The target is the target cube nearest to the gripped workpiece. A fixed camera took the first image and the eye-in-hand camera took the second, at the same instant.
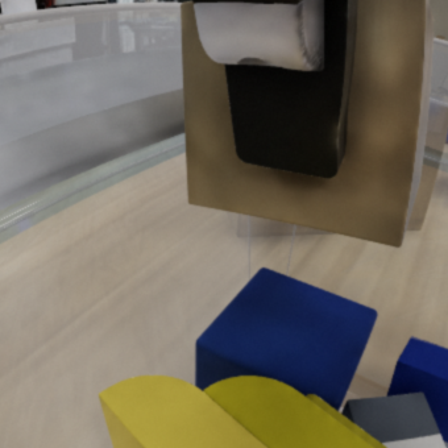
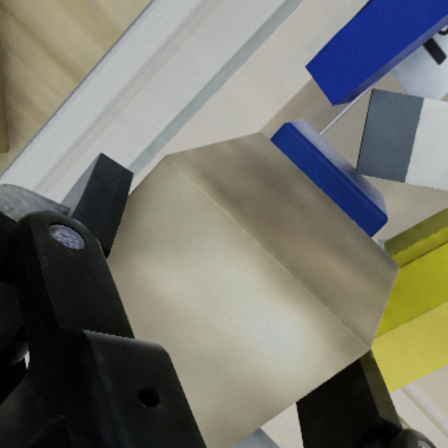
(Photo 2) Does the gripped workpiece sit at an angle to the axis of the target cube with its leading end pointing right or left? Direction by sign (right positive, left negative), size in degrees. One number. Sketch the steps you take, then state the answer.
Leading end at [261, 260]
50 mm back along its center line: [181, 339]
If it were straight, that would be at [217, 324]
The difference has a component of 37.7 px left
At about 4.86 px/mm, that's 37.7 / 4.86 = 7.8 mm
Its tail end leans asin(7.8 / 50) = 9° that way, so its leading end points right
So: 9

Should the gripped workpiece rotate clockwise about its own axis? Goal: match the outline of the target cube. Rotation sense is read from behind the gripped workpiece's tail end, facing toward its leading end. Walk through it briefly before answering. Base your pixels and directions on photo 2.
Across its leading end, its midline runs from [199, 191] to [321, 326]
Matched to the target cube, that would run from [195, 196] to [326, 322]
So it's rolled about 4° clockwise
So: no

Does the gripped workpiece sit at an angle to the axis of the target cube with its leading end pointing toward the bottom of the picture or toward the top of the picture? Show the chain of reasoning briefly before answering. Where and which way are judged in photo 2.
Leading end at [261, 260]
50 mm back along its center line: [181, 339]
If it were straight, that would be at [217, 324]
The difference has a component of 17.8 px toward the bottom of the picture
At about 4.65 px/mm, that's 17.8 / 4.65 = 3.8 mm
Its tail end leans asin(3.8 / 50) = 4° that way, so its leading end points toward the top of the picture
So: up

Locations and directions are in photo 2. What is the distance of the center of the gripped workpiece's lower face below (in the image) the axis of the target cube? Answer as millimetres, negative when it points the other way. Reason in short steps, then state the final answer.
Leading end at [261, 260], target cube at [290, 221]
Gap along the axis ≈ 49.3 mm
Pushed straight on, it lands at [285, 225]
Its miss has a component of 3.5 px toward the bottom of the picture
Scale that way ≈ 2.7 px/mm
Offset = 3.5 / 2.7 = 1.3 mm
So: 1.3
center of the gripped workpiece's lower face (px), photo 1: [316, 191]
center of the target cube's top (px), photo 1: [295, 323]
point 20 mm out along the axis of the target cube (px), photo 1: [306, 278]
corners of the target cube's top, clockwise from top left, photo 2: [286, 120], [390, 220], [294, 314], [194, 222]
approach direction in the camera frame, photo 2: [0.10, -0.26, 0.96]
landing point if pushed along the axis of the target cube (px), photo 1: [290, 320]

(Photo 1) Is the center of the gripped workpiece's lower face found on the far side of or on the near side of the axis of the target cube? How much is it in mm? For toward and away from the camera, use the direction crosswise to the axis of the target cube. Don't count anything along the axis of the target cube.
1.1 mm to the far side
